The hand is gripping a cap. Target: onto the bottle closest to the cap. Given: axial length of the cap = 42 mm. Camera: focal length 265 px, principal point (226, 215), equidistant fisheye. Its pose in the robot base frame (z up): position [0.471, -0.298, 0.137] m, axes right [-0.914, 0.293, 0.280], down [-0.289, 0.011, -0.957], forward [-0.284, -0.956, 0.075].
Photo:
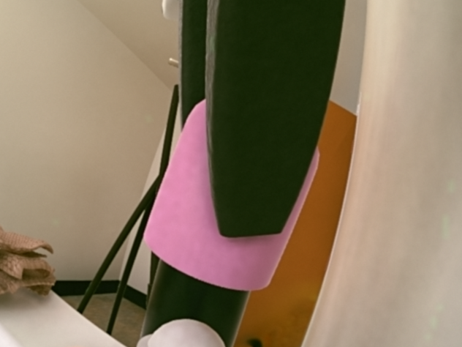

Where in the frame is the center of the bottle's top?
(196, 323)

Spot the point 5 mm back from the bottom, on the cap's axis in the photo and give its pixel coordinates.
(214, 239)

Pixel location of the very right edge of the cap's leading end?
(268, 278)

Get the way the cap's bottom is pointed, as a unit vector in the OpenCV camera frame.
[-0.37, 0.92, 0.14]

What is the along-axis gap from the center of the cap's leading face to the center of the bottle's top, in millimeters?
20.5 mm

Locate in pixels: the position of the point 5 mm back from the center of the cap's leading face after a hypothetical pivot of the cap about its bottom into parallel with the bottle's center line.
(212, 238)

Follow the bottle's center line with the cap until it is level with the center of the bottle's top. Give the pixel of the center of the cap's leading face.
(188, 323)

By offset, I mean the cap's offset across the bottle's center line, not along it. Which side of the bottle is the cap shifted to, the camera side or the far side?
The camera side, 1.4 mm.

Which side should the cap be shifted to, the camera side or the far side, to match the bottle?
The far side, 1.4 mm.

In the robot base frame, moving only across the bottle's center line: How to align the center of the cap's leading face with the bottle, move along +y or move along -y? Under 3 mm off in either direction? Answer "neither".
neither

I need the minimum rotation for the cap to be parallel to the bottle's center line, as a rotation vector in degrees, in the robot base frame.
[13, 2, 0]

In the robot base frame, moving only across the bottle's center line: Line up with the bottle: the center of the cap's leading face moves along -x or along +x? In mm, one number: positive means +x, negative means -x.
-2.5

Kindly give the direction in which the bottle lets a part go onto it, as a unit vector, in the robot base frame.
[0.00, 0.00, -1.00]

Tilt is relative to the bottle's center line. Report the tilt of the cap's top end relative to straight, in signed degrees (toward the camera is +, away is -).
+12°

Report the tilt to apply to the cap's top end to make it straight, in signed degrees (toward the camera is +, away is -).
-12°

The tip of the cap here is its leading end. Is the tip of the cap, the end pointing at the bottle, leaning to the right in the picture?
No

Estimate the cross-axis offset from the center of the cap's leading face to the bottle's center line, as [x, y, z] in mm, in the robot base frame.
[-2.5, -0.7, 0.0]

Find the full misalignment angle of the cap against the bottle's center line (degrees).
13 degrees
